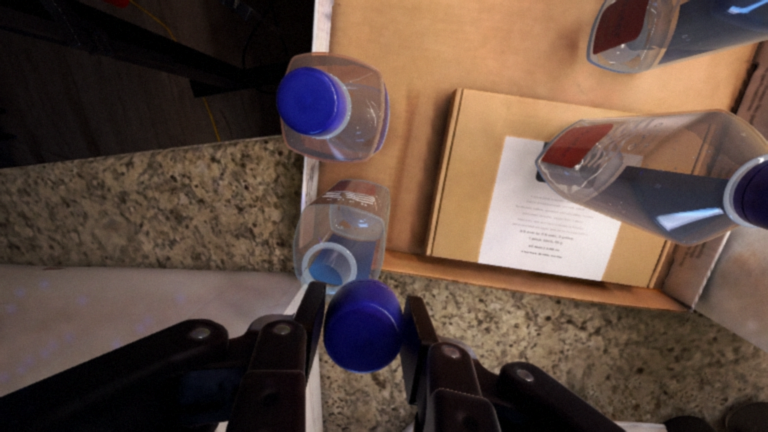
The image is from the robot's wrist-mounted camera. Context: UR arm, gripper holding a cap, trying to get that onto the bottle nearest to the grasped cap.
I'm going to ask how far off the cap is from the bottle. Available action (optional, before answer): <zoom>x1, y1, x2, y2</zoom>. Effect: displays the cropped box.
<zoom>240, 180, 450, 390</zoom>
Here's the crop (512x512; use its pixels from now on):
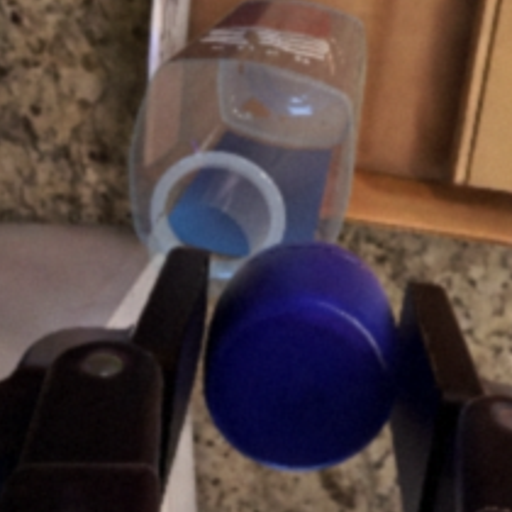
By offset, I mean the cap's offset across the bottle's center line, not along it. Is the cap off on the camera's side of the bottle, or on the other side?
the camera's side
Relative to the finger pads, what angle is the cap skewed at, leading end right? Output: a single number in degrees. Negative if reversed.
0
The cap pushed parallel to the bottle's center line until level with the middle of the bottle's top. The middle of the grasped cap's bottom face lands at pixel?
(320, 235)
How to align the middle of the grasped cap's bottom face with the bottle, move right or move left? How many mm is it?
23.9 mm left
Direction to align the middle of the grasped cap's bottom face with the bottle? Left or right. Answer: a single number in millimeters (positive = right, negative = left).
-23.9
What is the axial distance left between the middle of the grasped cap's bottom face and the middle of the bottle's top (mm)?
32.5
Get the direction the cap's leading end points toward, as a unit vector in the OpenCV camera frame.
[-0.03, -0.19, 0.98]
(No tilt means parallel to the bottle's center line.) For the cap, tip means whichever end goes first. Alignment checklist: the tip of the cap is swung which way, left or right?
left
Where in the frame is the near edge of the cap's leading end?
(333, 241)
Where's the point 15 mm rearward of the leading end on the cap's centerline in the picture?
(301, 364)
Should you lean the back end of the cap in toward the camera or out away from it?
away
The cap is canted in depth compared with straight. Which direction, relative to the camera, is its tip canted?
Away from the camera
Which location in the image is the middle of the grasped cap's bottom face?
(304, 318)
